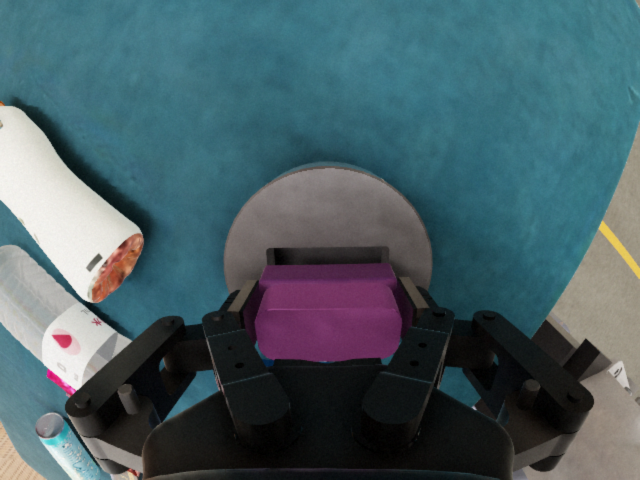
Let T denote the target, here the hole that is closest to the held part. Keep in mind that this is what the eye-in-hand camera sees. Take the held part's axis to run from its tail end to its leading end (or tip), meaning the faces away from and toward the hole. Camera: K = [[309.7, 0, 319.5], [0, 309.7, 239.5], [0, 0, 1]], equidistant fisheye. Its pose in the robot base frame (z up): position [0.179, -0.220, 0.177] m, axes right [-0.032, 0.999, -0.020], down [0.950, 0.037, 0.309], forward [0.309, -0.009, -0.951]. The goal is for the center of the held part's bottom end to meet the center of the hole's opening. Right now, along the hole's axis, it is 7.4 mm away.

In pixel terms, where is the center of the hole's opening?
(328, 275)
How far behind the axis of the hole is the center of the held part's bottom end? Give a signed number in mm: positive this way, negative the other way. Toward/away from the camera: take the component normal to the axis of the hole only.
+5.9
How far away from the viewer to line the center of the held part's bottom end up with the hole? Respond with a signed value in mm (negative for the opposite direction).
-5.9
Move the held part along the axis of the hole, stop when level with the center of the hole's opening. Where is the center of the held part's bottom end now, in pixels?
(328, 285)
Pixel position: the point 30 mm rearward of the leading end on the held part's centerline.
(328, 325)
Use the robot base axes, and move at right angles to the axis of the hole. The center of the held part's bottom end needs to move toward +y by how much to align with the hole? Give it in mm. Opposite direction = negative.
-0.2
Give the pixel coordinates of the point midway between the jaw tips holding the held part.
(328, 298)
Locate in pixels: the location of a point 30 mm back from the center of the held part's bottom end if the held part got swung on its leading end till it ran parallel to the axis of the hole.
(328, 322)
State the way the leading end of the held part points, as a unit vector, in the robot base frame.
[-0.05, 0.00, -1.00]
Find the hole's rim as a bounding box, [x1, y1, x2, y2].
[265, 246, 389, 302]
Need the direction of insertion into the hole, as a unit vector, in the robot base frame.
[0.00, 0.00, -1.00]
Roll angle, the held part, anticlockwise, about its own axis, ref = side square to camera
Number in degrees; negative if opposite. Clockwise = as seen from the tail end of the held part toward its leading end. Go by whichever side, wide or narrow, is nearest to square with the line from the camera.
0
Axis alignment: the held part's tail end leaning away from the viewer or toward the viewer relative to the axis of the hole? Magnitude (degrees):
Away, 3°
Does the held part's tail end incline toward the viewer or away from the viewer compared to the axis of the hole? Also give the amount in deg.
Away, 3°
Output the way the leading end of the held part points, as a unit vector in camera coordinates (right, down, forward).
[0.02, -0.36, 0.93]
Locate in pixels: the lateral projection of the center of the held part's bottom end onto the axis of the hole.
(328, 281)
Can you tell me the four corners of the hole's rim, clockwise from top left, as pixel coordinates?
(265, 248), (389, 246), (386, 300), (270, 302)
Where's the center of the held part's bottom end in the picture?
(328, 291)
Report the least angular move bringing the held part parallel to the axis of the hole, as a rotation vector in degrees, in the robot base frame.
[0, -3, 0]
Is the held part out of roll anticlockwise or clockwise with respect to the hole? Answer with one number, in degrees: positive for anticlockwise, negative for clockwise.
0
